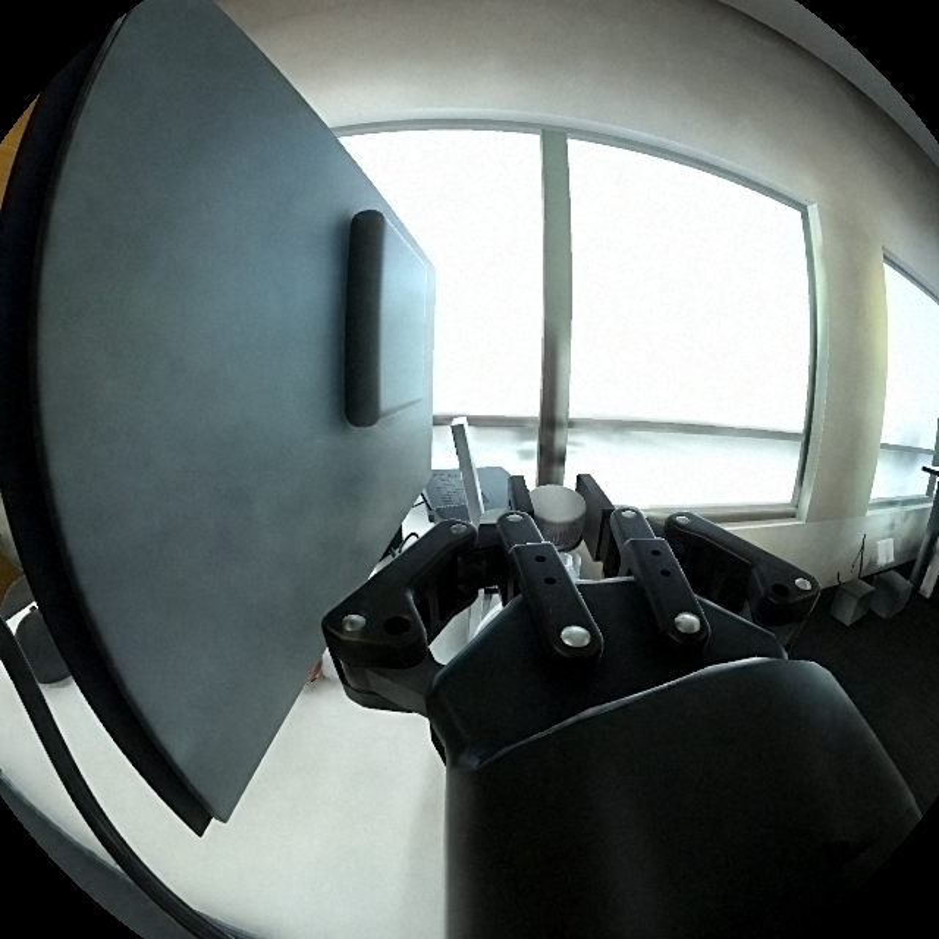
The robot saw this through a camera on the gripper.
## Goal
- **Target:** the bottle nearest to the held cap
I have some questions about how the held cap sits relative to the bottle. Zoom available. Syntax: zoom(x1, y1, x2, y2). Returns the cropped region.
zoom(500, 440, 650, 590)
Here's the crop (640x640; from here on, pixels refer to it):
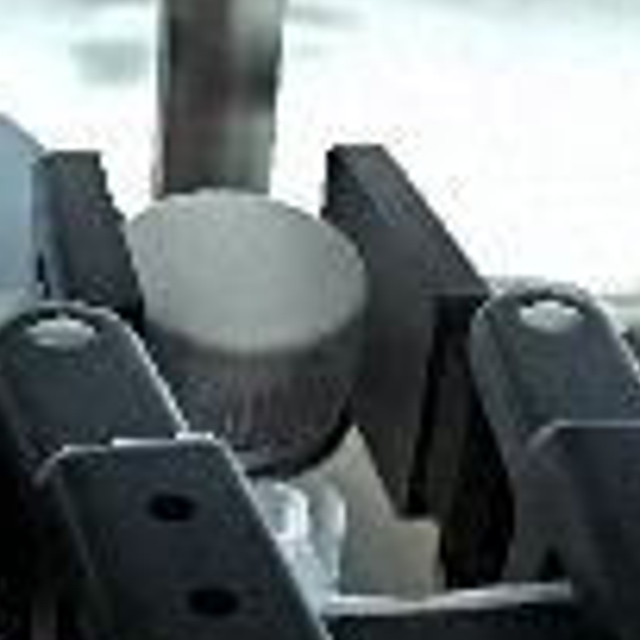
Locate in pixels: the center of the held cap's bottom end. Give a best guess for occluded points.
[219, 394]
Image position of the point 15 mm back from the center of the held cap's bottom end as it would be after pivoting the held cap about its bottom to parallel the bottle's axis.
[231, 251]
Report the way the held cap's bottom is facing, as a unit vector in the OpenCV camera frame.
[0.01, 0.85, 0.53]
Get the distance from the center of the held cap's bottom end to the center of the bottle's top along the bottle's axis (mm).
9.9 mm
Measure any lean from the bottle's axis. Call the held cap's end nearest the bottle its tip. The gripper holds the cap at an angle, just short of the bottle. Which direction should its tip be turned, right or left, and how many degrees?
Right, 2 degrees
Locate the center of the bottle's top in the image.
[207, 505]
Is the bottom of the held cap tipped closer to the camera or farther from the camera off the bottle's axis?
Farther
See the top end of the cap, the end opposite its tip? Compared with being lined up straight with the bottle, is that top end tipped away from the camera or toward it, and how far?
Toward the camera, 18 degrees.
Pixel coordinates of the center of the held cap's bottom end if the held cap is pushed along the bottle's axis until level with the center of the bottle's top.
[210, 484]
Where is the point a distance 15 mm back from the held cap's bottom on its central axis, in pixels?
[236, 274]
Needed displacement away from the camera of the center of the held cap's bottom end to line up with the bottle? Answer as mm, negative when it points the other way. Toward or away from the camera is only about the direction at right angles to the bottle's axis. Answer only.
-4.9
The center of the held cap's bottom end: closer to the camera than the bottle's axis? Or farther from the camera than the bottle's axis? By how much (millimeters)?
Farther, 4.9 mm
